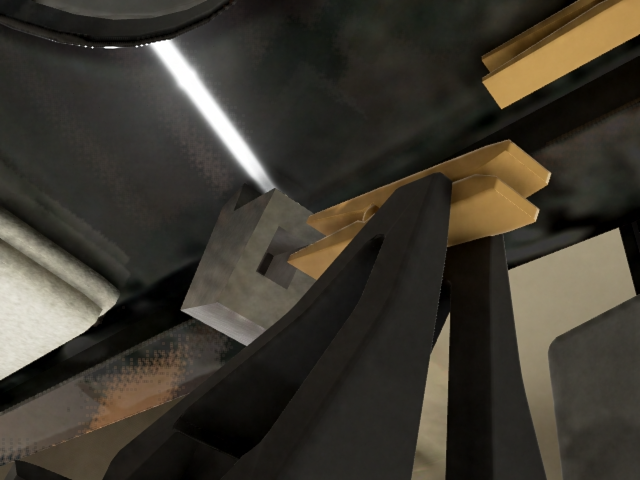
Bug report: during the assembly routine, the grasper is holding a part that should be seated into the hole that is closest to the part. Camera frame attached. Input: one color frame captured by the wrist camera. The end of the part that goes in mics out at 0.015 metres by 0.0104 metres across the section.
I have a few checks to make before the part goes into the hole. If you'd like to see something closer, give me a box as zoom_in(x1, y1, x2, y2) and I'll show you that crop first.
zoom_in(220, 160, 410, 350)
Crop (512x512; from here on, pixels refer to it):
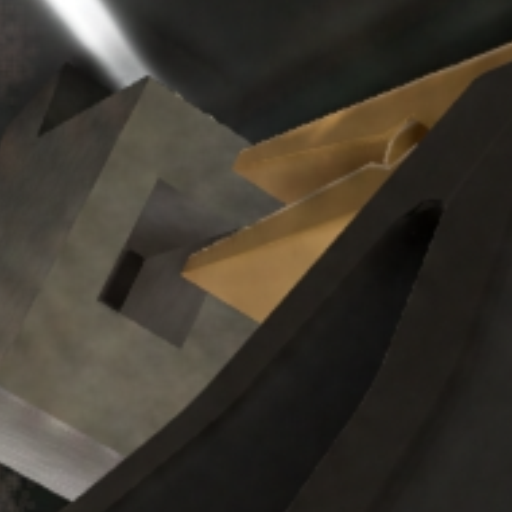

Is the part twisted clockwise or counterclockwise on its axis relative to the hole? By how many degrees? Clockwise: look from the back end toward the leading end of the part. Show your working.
Across its leading end, its midline runs from (211, 212) to (291, 262)
Matched to the hole, that would run from (211, 211) to (291, 262)
So it's rolled about 0°
So: 0°

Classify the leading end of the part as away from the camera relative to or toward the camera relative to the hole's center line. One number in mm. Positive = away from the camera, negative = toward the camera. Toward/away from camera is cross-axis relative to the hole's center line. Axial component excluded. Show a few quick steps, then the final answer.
Leading end at (251, 237), hole at (169, 263)
Gap along the axis ≈ 16.3 mm
Pushed straight in, it lands at (186, 257)
Its miss has a component of 17.7 px away from the camera
Scale that way ≈ 8.09 px/mm
Offset = 17.7 / 8.09 = 2.2 mm
So: 2.2

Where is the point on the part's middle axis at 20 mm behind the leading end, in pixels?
(347, 206)

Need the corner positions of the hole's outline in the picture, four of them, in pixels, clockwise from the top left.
(158, 177), (238, 228), (181, 350), (97, 300)

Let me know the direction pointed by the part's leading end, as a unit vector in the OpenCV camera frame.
[-0.45, 0.15, 0.88]

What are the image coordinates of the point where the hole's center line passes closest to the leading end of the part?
(234, 243)
